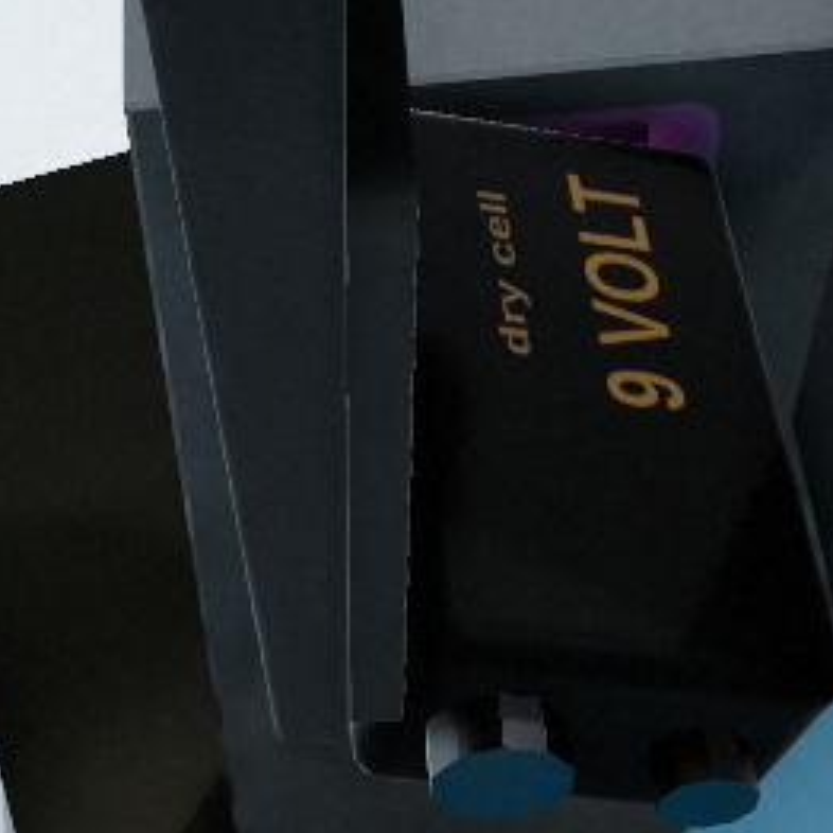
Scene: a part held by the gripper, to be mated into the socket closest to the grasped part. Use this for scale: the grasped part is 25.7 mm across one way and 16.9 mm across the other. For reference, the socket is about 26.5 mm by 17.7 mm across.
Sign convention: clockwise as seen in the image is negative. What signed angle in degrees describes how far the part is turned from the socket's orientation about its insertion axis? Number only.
-18
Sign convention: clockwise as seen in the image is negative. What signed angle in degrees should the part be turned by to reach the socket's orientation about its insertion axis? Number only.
18
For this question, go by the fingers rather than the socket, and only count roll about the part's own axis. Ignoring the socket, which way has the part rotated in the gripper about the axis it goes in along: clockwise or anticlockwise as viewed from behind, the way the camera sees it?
clockwise
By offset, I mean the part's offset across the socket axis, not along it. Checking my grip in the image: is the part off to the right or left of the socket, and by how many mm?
Right, 0.8 mm
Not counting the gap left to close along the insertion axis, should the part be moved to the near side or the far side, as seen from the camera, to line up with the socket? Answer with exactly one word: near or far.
far
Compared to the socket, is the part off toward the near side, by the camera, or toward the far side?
Toward the near side, 2.3 mm.
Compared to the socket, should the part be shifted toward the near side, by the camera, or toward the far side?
Toward the far side, 2.3 mm.
